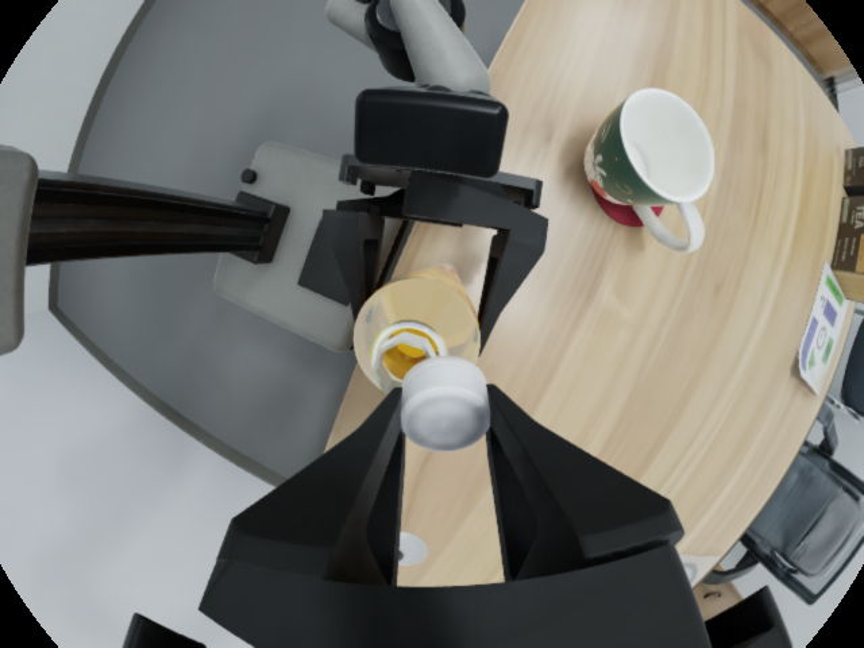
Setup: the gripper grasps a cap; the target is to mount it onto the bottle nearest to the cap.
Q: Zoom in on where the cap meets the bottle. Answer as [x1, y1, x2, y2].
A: [300, 260, 540, 500]
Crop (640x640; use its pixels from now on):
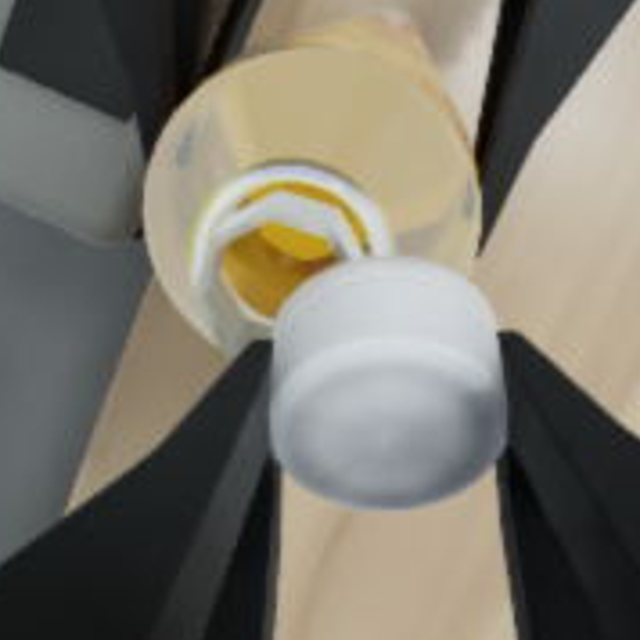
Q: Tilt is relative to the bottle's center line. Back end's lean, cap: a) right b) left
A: a
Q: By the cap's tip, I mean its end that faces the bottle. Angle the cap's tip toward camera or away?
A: away
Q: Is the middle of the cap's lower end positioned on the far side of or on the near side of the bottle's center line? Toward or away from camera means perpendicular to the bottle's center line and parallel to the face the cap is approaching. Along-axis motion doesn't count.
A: Far side
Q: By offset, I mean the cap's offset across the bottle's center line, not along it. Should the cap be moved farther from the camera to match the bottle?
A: No
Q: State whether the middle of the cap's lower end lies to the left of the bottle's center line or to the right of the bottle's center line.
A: Right
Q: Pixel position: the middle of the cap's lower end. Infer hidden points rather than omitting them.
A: (385,351)
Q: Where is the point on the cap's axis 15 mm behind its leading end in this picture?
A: (388,433)
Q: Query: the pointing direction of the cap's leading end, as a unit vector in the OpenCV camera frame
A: [0.00, -0.48, 0.88]
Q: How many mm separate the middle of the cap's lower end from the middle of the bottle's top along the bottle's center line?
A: 7 mm
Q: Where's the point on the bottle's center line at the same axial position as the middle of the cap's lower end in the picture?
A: (271,313)
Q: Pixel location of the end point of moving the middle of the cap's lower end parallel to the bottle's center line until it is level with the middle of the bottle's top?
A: (386,331)
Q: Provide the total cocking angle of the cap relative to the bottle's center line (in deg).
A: 18°
